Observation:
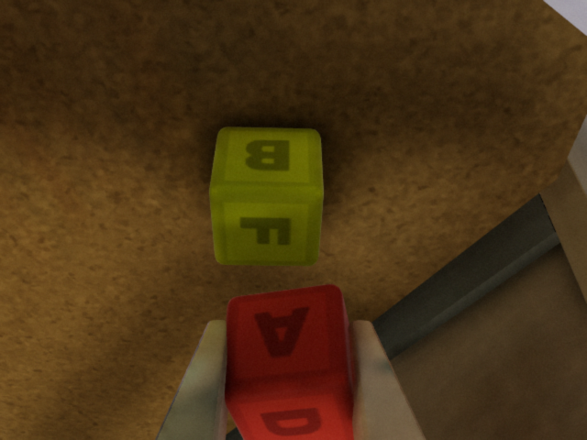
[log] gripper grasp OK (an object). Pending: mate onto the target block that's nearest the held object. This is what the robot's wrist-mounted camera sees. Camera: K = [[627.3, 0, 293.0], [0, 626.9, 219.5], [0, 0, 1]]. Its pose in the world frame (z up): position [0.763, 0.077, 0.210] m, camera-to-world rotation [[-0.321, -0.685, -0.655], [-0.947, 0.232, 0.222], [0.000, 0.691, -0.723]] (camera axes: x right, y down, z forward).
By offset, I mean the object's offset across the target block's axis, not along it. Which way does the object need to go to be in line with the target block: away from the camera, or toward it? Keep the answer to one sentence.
It needs to go toward the camera.
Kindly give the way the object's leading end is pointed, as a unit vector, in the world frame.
[0.00, 0.01, -1.00]
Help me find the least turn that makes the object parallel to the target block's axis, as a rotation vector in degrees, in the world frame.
[0, 0, 0]
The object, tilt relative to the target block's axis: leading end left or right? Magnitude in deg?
0 degrees
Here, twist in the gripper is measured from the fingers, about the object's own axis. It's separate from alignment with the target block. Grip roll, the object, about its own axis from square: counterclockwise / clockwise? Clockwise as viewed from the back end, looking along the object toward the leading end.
counterclockwise
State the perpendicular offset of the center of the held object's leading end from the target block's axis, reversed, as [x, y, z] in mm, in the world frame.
[21.1, 1.7, 0.0]
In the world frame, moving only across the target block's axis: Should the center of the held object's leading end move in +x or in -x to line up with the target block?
+x
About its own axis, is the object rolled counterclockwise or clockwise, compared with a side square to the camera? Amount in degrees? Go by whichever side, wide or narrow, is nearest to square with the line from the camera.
counterclockwise, 11 degrees
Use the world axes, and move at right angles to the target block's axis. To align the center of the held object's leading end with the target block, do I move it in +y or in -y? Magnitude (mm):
+y, 1.7 mm
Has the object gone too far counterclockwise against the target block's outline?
Yes
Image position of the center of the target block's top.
(266, 233)
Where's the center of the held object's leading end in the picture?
(293, 320)
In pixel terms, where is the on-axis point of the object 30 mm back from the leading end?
(294, 408)
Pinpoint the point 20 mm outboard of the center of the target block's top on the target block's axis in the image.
(264, 282)
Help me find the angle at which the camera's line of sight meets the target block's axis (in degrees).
45 degrees
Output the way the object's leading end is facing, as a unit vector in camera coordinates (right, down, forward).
[-0.01, -0.69, 0.72]
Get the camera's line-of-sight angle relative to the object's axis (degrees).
53 degrees
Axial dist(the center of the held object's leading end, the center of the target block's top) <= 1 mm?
no
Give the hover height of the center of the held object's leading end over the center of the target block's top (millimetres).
18.7 mm
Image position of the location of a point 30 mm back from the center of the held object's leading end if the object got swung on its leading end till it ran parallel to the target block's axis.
(293, 407)
